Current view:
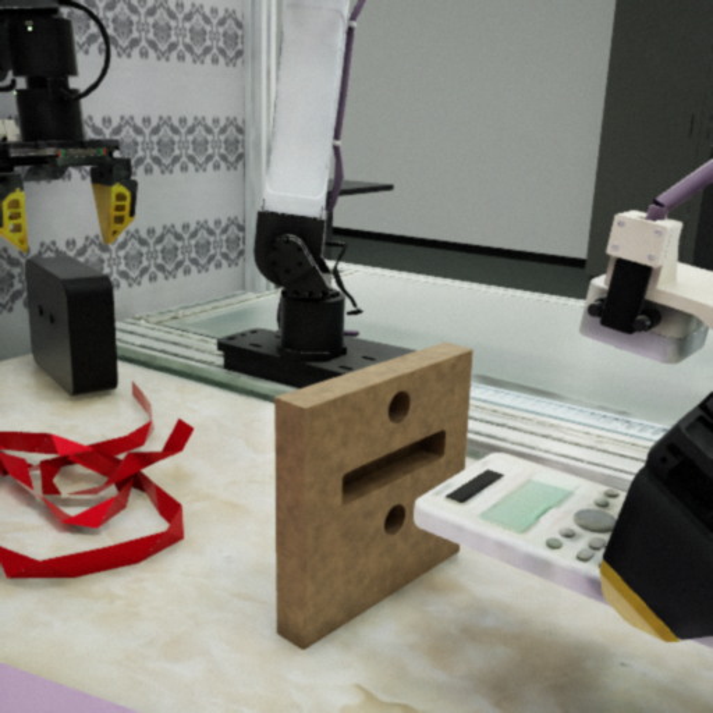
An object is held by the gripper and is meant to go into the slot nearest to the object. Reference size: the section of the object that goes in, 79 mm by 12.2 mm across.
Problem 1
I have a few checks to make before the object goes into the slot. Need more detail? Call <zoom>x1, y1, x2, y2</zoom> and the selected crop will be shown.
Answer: <zoom>270, 250, 680, 660</zoom>
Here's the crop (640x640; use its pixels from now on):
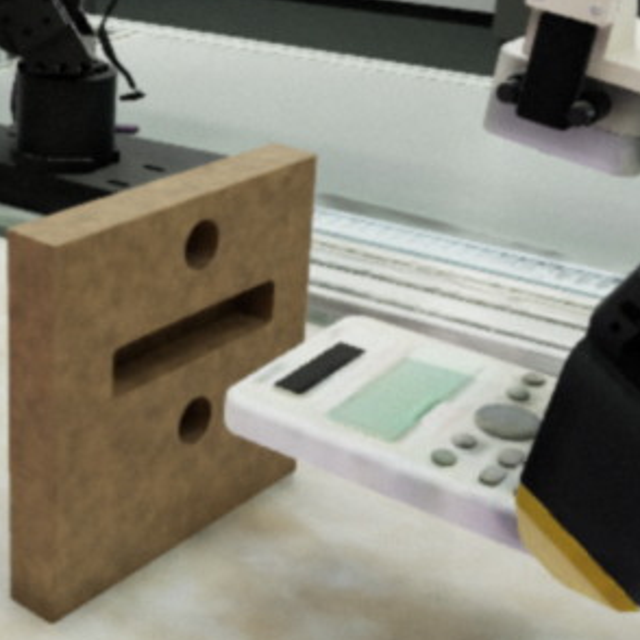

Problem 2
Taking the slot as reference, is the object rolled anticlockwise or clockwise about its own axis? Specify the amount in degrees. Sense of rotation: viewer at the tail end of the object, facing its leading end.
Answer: Anticlockwise, 0.5°

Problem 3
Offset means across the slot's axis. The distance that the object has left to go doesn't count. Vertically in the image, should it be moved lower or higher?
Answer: Lower

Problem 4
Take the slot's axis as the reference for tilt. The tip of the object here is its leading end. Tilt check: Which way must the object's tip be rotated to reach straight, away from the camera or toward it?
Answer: The tip must be rotated 3.1° away from the camera.

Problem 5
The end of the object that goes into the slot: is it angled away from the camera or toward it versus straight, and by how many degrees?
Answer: Toward the camera, 3.1°

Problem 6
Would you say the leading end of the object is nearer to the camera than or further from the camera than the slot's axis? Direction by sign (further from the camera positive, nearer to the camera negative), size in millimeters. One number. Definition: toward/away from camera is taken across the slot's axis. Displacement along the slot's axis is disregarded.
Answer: -1.6
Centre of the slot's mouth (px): (198, 335)
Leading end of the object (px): (287, 365)
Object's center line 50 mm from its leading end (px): (431, 417)
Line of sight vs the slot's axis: 55.3°
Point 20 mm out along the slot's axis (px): (245, 353)
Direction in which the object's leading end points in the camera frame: [-0.77, -0.21, 0.60]
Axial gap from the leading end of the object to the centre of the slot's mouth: 37.2 mm
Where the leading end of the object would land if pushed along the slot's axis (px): (197, 330)
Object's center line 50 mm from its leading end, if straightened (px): (426, 419)
